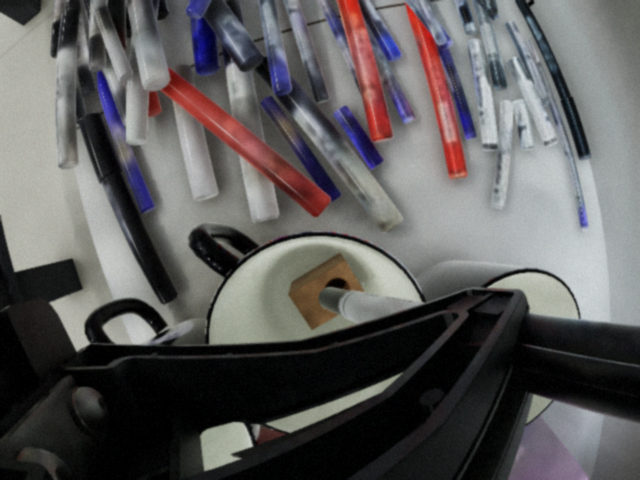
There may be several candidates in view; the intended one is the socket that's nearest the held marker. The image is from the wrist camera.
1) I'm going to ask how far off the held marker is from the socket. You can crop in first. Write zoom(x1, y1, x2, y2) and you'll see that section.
zoom(280, 240, 380, 340)
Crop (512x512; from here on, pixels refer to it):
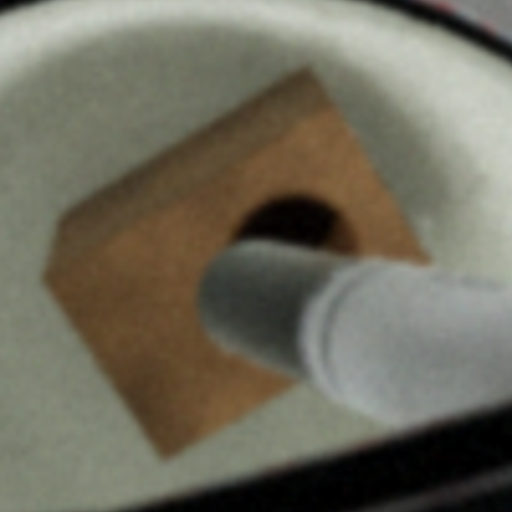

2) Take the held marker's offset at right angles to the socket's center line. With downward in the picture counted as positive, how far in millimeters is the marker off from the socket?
-3.8 mm

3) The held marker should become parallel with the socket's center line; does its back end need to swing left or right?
left

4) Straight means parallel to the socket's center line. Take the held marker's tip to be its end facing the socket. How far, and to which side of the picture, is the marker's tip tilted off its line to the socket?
15° to the left

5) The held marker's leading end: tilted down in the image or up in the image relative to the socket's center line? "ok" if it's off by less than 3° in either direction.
down

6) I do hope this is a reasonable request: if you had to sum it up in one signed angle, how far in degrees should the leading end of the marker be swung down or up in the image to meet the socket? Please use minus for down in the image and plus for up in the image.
+9°
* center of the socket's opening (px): (294,259)
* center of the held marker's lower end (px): (250,297)
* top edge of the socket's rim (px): (295,195)
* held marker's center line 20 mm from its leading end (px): (332,322)
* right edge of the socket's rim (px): (359,258)
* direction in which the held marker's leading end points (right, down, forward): [-0.29, 0.07, 0.96]
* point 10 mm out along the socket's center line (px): (302,283)

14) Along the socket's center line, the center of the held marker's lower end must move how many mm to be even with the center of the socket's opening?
Hard to tell when looking along the axis: roughly 25 to 44 mm. A look from the side would settle it.
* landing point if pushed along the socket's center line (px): (237,224)
